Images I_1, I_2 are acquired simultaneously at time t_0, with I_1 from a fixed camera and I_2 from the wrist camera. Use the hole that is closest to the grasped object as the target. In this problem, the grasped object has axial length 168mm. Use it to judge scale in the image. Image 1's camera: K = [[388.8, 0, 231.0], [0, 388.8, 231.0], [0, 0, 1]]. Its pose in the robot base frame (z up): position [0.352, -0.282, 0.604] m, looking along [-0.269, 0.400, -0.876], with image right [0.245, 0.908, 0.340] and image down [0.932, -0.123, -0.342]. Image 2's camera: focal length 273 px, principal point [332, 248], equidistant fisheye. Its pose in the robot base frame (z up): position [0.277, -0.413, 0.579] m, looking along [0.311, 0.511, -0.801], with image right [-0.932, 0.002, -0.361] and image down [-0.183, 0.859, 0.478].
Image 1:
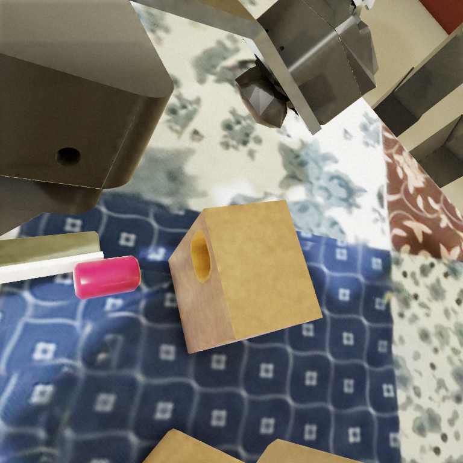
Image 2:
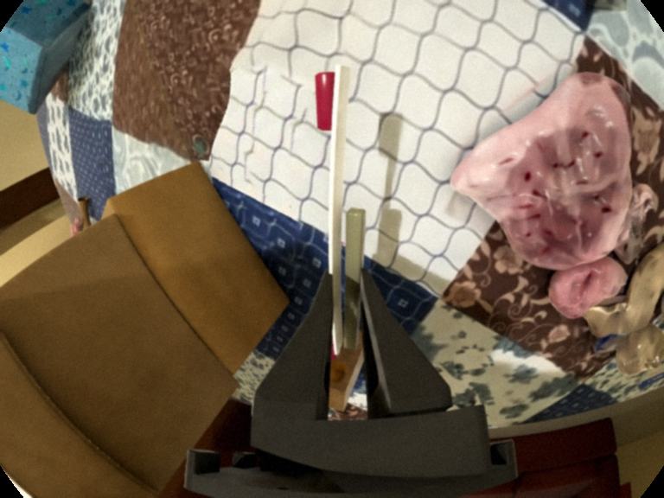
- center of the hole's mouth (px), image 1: [200, 256]
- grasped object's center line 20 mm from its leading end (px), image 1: [75, 281]
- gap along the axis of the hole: 24.3 mm
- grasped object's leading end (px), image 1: [137, 272]

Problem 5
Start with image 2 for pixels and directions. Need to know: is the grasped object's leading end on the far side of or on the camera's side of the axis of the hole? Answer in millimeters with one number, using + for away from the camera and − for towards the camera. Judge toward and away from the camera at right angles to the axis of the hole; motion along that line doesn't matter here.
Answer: -0.3
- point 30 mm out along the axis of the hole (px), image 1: [118, 269]
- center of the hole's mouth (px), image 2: [334, 371]
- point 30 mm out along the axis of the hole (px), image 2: [334, 347]

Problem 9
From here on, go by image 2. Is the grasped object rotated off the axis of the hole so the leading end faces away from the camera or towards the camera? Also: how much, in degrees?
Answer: 3.5° away

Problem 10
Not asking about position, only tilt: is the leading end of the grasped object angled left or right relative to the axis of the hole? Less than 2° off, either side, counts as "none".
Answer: none
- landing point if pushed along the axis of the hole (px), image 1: [202, 262]
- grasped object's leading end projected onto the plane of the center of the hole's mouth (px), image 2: [330, 372]
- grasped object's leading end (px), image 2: [330, 353]
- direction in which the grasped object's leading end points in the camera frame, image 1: [0.89, -0.09, 0.45]
